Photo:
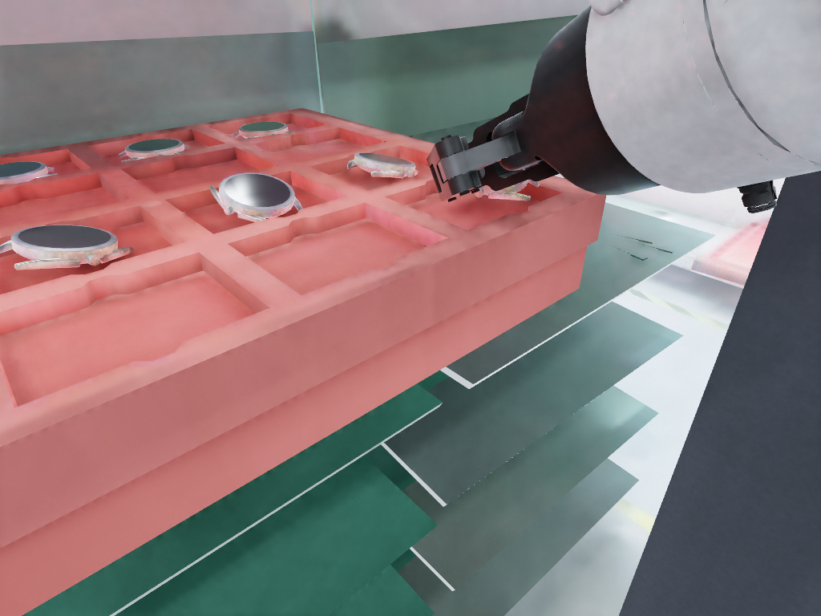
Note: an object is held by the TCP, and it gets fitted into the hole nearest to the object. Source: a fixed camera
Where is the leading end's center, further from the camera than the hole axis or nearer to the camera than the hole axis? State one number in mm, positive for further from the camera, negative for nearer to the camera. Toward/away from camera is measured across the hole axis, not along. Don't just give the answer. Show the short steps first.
Leading end at (490, 185), hole at (474, 194)
Gap along the axis ≈ 4.0 mm
Pushed straight in, it lands at (489, 191)
Its miss has a component of 4.0 px further from the camera
Scale that way ≈ 0.52 px/mm
Offset = 4.0 / 0.52 = 7.7 mm
=> 7.7
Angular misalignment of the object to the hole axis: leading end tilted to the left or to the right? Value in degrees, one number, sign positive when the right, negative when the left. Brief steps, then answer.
Leading end at (490, 185)
10 mm back along its center line: (492, 170)
If it were straight, that would be at (491, 170)
The difference has a component of 0.9 px to the right
At about 1.58 px/mm, that's 0.9 / 1.58 = 0.6 mm
Its rear end leans asin(0.6 / 10) = 3° that way, so its leading end points to the left
=> -3
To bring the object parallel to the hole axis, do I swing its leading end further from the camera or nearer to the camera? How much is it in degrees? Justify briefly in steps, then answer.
Leading end at (490, 185)
10 mm back along its center line: (492, 170)
If it were straight, that would be at (491, 170)
The difference has a component of 0.5 px nearer to the camera
At about 0.47 px/mm, that's 0.5 / 0.47 = 1.1 mm
Its rear end leans asin(1.1 / 10) = 6° that way, so its leading end points further from the camera
=> nearer, 6 degrees
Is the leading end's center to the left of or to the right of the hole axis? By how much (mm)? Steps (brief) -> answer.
Leading end at (490, 185), hole at (474, 194)
Gap along the axis ≈ 4.0 mm
Pushed straight in, it lands at (489, 191)
Its miss has a component of 15.3 px to the right
Scale that way ≈ 1.55 px/mm
Offset = 15.3 / 1.55 = 9.9 mm
=> right, 9.9 mm
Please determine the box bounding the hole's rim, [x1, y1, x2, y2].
[379, 167, 569, 232]
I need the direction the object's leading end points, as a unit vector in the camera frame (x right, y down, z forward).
[-0.04, 0.79, 0.61]
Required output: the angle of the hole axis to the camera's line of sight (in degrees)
71 degrees
